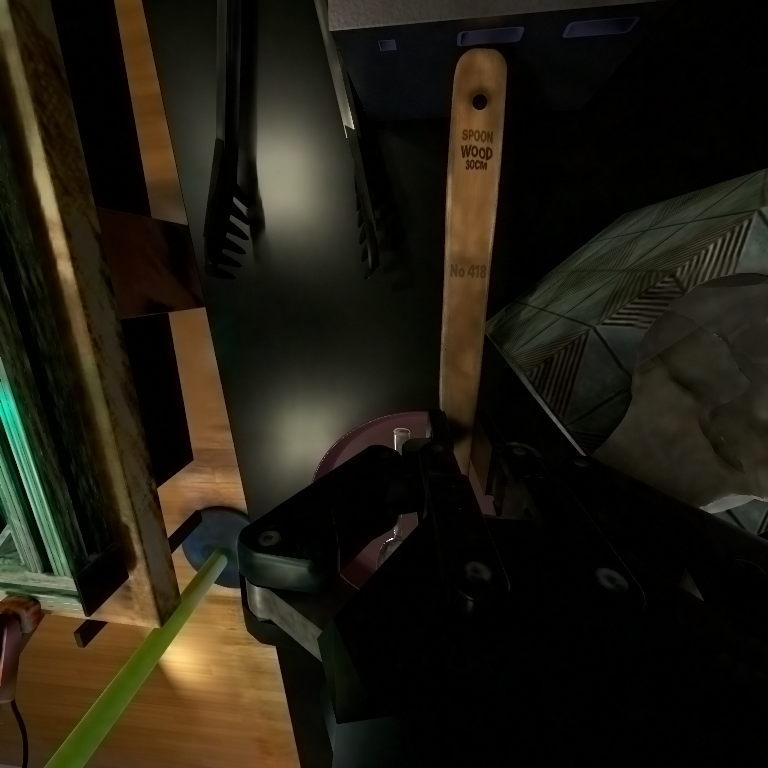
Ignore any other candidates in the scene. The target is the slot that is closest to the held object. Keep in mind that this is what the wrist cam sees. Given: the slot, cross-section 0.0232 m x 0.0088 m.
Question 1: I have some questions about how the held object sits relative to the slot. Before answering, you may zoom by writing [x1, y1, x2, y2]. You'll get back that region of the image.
[330, 10, 600, 280]
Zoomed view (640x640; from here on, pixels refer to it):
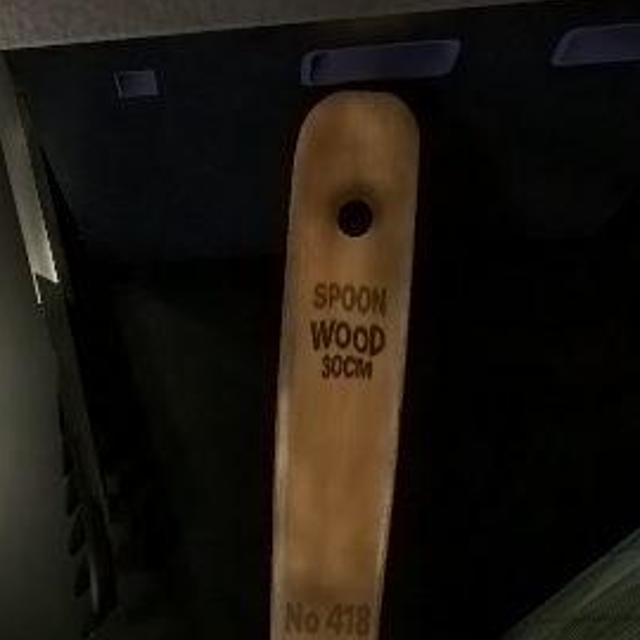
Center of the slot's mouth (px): (378, 63)
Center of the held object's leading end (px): (359, 103)
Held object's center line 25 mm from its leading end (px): (349, 252)
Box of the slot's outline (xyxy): [309, 41, 453, 84]
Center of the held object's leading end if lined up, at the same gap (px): (375, 101)
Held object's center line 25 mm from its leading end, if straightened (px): (348, 268)
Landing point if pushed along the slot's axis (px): (361, 65)
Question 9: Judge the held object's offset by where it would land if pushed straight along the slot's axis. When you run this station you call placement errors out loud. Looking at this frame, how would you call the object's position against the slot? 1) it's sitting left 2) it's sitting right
1
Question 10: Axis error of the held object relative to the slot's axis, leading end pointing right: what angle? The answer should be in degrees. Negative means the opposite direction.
0
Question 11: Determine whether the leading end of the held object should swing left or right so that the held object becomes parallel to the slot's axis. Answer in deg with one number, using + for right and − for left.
0
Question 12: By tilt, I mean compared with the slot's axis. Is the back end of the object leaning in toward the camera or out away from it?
toward
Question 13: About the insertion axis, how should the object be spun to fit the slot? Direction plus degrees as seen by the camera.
CCW 6°
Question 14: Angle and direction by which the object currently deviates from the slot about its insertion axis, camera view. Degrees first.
6° clockwise
